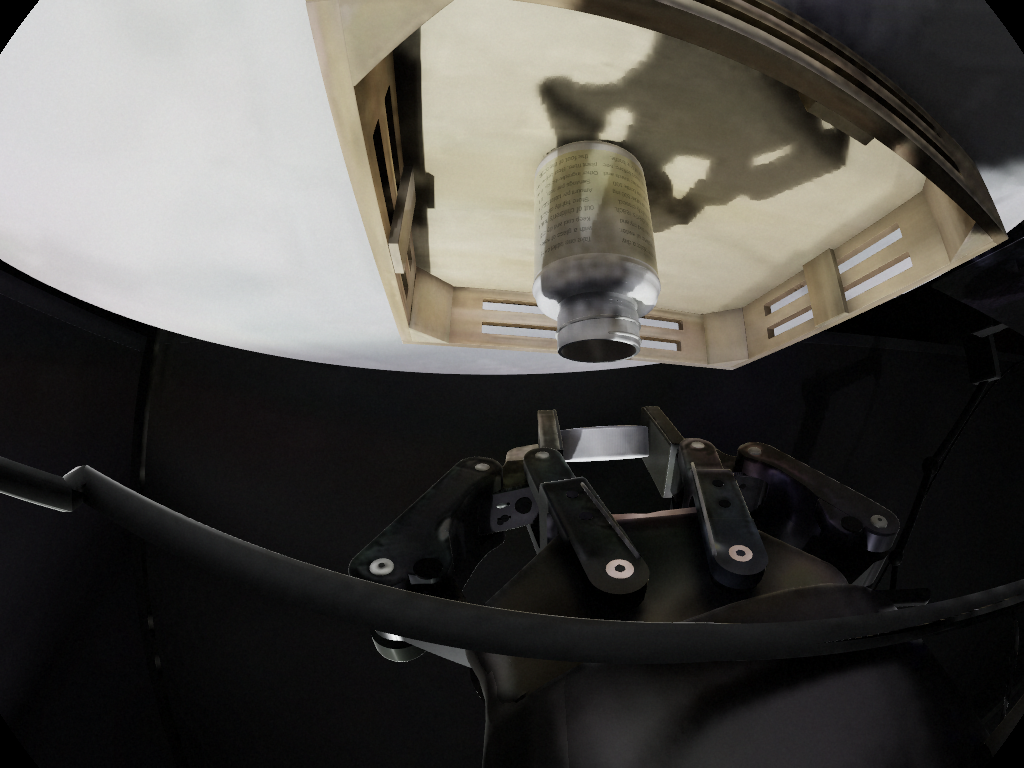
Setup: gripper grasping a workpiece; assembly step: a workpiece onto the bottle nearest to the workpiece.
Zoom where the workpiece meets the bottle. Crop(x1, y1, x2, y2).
crop(530, 340, 750, 560)
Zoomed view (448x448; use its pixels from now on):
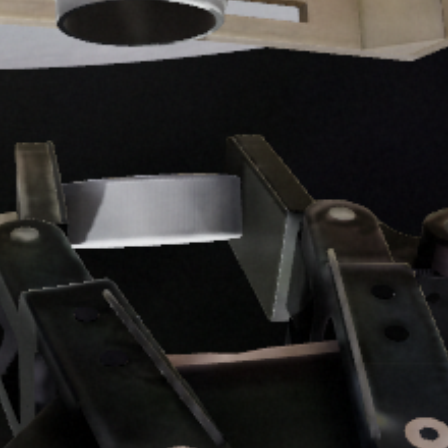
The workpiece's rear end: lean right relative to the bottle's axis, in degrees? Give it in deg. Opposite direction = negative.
3
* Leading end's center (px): [142, 186]
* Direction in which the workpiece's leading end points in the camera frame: [-0.03, -0.98, 0.21]
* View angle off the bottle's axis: 73 degrees
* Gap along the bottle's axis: 33 mm
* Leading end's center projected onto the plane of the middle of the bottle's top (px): [140, 27]
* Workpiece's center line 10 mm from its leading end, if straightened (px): [141, 236]
